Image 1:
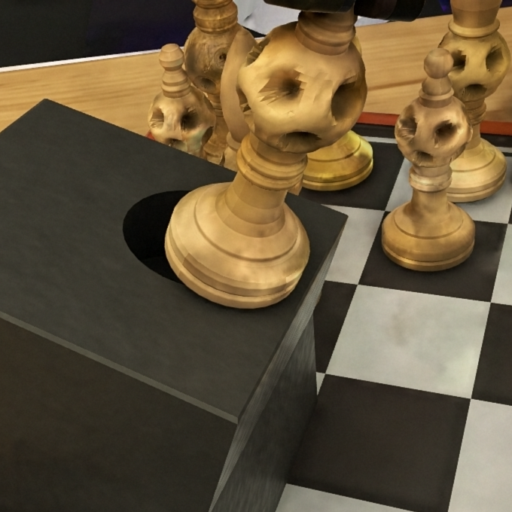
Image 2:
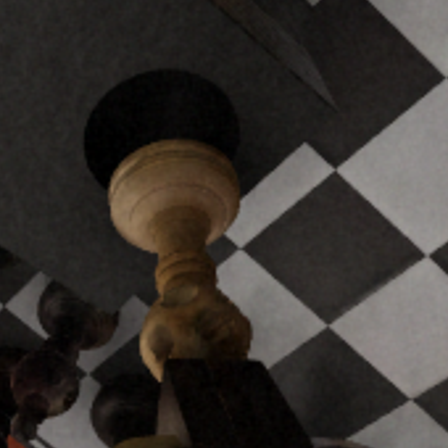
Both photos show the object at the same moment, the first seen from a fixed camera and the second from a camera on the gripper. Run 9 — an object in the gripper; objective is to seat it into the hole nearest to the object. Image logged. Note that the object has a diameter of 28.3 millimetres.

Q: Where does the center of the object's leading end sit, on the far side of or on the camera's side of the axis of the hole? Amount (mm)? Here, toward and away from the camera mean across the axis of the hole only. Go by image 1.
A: 7.5 mm to the camera's side
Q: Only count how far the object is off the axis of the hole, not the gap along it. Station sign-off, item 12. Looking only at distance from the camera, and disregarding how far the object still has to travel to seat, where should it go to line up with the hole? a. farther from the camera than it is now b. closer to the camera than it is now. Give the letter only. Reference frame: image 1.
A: a
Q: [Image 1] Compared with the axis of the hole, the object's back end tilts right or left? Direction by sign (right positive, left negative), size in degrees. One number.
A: 4
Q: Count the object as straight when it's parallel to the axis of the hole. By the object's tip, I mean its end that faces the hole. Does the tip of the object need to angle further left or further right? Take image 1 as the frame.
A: Further right
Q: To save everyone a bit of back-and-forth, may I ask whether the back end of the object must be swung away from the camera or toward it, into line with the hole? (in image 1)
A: Away
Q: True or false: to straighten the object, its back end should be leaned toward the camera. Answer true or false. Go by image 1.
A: false
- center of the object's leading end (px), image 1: [232, 256]
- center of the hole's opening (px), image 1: [202, 237]
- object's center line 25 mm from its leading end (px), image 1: [267, 164]
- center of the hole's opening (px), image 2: [161, 141]
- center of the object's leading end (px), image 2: [172, 186]
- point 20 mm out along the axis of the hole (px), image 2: [172, 192]
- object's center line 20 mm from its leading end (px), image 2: [182, 251]
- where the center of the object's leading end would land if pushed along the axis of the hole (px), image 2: [171, 180]
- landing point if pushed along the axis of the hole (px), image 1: [229, 266]
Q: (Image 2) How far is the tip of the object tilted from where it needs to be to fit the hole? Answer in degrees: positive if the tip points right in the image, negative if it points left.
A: +3°
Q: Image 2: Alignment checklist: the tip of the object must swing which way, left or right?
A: left
